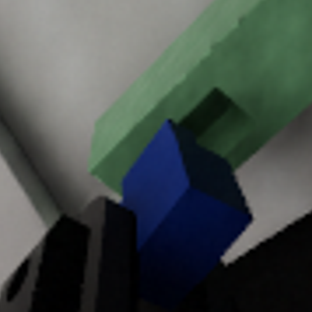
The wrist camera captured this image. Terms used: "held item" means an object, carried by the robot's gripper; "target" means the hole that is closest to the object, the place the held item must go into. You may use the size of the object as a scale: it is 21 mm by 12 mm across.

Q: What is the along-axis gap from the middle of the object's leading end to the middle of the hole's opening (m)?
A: 0.0098
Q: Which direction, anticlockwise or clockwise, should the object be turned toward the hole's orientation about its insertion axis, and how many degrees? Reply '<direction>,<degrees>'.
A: clockwise,9
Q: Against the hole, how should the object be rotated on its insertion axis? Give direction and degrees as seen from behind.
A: Clockwise 9°
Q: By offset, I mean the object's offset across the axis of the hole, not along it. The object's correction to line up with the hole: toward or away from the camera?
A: Away
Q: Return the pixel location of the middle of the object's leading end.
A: [160, 159]
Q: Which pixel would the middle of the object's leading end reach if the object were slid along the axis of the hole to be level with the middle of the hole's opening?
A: [158, 135]
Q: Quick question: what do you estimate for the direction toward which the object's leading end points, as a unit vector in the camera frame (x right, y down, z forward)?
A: [-0.09, -0.38, 0.92]
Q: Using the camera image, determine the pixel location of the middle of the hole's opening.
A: [201, 140]
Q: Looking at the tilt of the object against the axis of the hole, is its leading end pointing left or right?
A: left
